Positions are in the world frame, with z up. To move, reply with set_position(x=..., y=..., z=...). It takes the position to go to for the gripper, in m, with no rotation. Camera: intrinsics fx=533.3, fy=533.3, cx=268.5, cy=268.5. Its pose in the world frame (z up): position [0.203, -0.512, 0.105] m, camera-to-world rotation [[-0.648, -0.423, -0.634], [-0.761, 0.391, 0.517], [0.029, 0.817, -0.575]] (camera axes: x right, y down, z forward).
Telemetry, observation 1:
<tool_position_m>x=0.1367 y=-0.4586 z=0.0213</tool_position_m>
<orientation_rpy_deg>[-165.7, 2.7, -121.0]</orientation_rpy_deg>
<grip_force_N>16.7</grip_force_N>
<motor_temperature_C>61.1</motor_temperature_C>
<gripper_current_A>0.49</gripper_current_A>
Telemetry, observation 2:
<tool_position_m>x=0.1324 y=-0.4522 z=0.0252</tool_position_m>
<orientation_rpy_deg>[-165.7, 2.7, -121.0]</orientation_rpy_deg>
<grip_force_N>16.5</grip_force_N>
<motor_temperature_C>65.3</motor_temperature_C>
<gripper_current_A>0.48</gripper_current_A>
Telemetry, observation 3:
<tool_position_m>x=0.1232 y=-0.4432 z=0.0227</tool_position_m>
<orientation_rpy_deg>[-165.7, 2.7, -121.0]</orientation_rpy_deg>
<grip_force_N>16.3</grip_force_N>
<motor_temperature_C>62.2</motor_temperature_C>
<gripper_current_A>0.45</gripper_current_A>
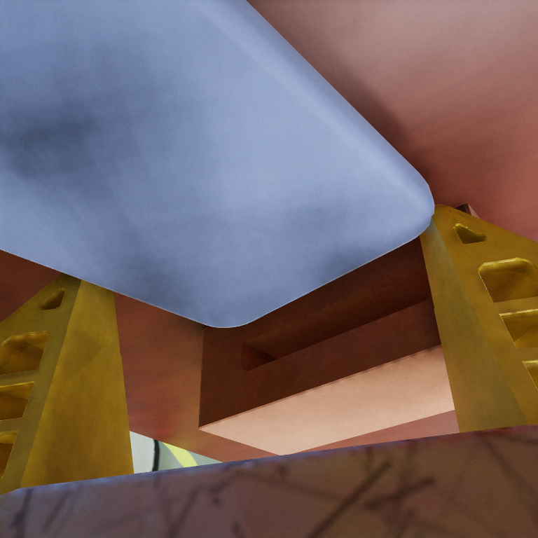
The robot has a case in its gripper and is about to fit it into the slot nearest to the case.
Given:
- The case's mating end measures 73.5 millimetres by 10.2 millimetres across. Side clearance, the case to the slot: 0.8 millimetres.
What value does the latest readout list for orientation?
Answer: [-165.7, 2.7, -121.0]

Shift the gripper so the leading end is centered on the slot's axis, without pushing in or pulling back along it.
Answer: set_position(x=0.1232, y=-0.4244, z=0.0199)

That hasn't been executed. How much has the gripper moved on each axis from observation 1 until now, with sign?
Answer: x=-0.0135 y=0.0154 z=0.0014
